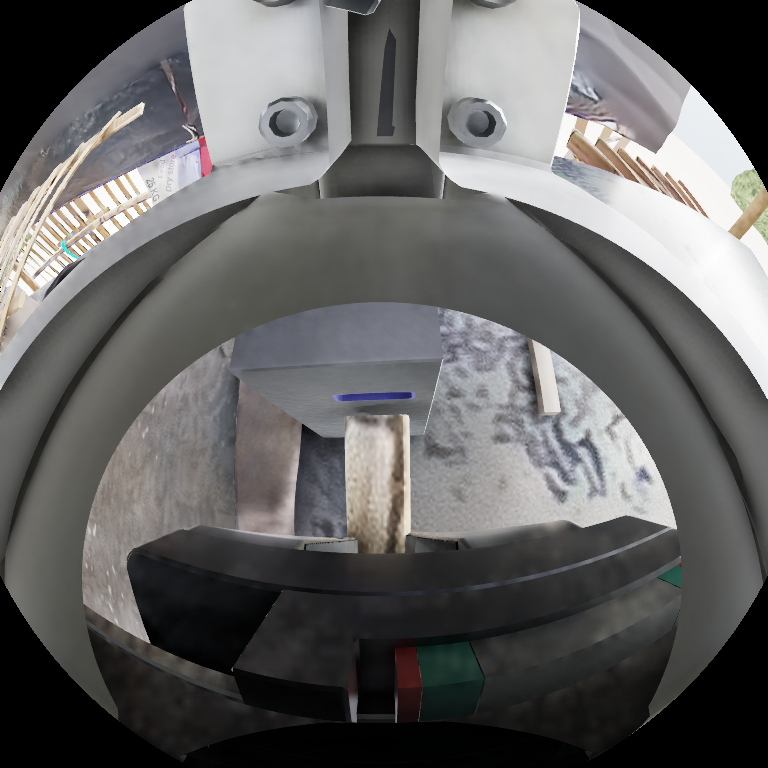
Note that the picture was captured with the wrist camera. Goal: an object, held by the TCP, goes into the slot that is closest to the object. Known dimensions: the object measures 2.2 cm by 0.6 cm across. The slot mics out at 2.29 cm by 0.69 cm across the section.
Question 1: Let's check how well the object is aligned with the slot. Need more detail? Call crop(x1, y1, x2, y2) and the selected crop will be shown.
crop(220, 350, 480, 610)
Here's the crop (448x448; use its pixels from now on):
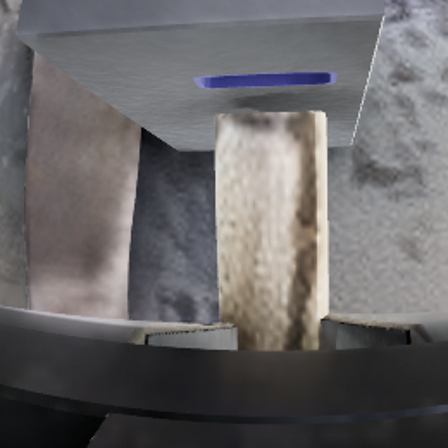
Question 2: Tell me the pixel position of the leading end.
(267, 113)
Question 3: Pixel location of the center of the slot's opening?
(265, 80)
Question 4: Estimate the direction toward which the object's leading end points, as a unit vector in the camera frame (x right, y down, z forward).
[-0.02, -0.99, 0.14]
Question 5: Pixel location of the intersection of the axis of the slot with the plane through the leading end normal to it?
(265, 101)
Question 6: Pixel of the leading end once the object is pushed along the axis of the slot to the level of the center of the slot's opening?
(267, 93)
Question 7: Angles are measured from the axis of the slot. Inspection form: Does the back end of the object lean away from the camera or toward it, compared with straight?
The back end leans 13° away from the camera.
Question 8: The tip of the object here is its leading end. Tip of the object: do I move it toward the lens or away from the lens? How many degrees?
Away from the lens, 13°
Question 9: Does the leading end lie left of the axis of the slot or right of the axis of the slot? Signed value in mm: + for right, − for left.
0.4
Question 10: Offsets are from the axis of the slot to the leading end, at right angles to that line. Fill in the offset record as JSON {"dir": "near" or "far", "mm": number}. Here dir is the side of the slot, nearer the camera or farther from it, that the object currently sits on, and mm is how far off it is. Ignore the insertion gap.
{"dir": "far", "mm": 8.4}
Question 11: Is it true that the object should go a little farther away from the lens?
No
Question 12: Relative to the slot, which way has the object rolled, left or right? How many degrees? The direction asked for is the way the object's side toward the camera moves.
Left, 22°
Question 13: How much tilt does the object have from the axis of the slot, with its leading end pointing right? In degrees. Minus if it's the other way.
0
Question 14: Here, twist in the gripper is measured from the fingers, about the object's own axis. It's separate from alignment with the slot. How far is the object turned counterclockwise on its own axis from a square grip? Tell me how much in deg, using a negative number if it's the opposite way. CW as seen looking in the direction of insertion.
27
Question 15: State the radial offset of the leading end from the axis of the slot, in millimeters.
8.4 mm
